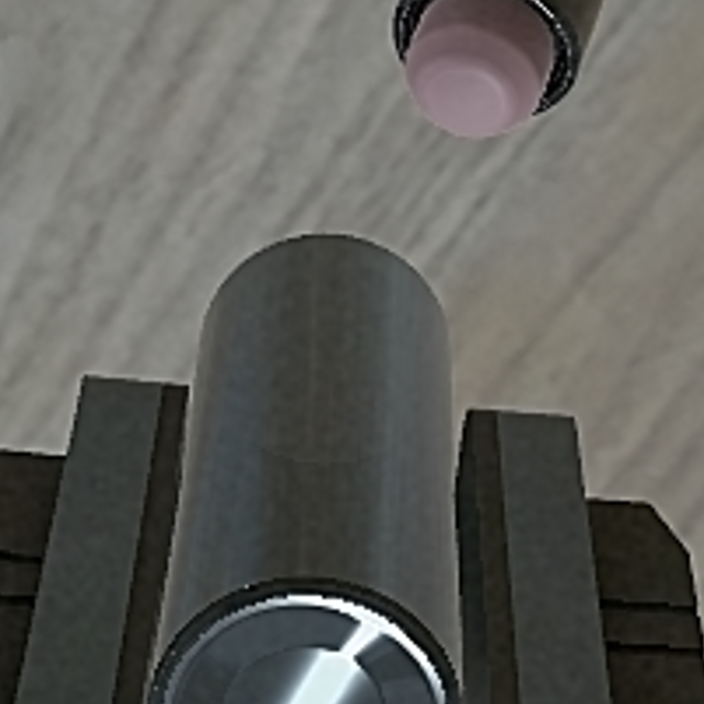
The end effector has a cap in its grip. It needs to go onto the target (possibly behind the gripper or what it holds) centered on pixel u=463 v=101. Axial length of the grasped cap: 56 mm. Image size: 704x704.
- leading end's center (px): [324, 351]
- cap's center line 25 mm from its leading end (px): [317, 494]
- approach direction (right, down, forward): [0.25, -0.59, 0.77]
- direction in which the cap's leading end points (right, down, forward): [-0.02, -0.23, 0.97]
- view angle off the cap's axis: 22 degrees
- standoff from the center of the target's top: 0.0279 m
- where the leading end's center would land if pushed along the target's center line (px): [422, 109]
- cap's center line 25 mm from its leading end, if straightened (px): [220, 610]
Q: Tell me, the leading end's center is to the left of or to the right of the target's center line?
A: left
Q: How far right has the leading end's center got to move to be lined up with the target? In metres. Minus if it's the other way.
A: 0.0029
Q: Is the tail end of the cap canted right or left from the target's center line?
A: right
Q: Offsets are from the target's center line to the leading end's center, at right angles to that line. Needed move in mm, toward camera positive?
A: 2.5 mm
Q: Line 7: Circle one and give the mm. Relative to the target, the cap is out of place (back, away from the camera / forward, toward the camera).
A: Back, away from the camera, 2.5 mm
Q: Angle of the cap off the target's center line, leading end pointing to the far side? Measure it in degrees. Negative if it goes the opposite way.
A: 28
